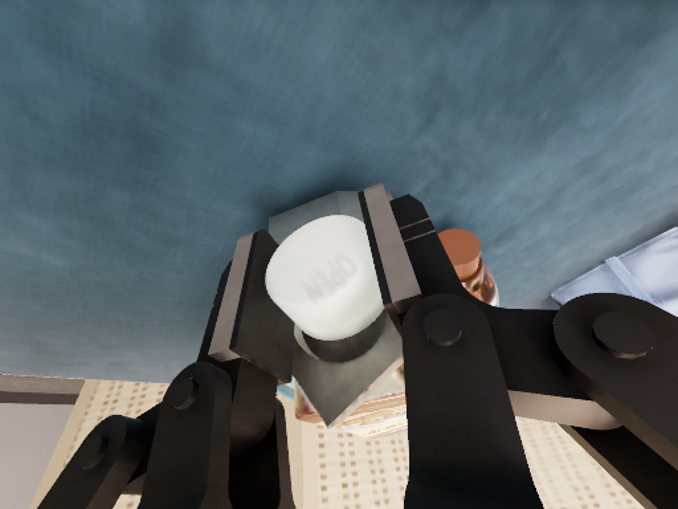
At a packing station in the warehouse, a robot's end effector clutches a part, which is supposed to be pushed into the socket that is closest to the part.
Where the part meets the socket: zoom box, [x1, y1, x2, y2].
[290, 230, 480, 420]
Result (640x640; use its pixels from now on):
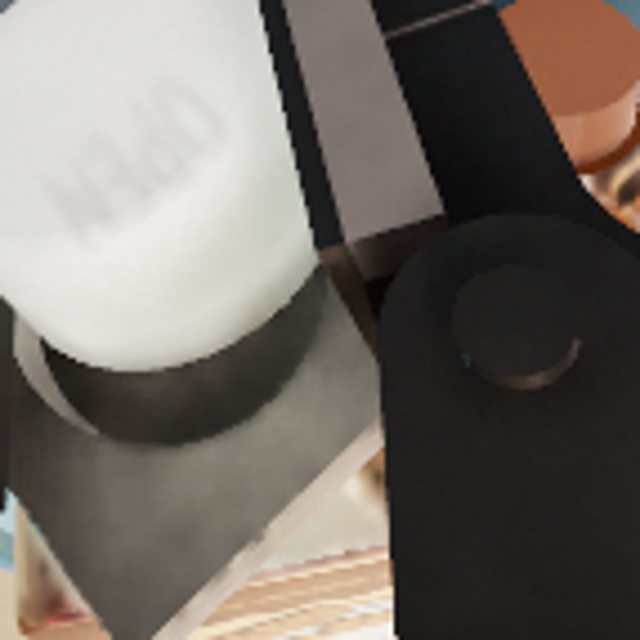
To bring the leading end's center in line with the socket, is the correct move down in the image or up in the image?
down
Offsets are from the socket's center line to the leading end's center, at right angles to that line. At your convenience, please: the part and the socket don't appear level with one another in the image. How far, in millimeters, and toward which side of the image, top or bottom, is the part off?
Toward the top, 2.9 mm
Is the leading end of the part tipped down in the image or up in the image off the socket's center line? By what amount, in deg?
down, 17°
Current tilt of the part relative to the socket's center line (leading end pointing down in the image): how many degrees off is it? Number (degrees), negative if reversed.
17
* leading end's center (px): (170, 202)
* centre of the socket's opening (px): (158, 270)
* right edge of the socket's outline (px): (326, 260)
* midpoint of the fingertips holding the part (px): (112, 59)
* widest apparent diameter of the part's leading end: 361 px
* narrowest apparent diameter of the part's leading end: 268 px
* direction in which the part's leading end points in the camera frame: [0.40, 0.64, 0.66]
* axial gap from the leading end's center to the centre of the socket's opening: 10.9 mm
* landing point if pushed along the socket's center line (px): (195, 238)
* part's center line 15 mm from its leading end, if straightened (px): (124, 138)
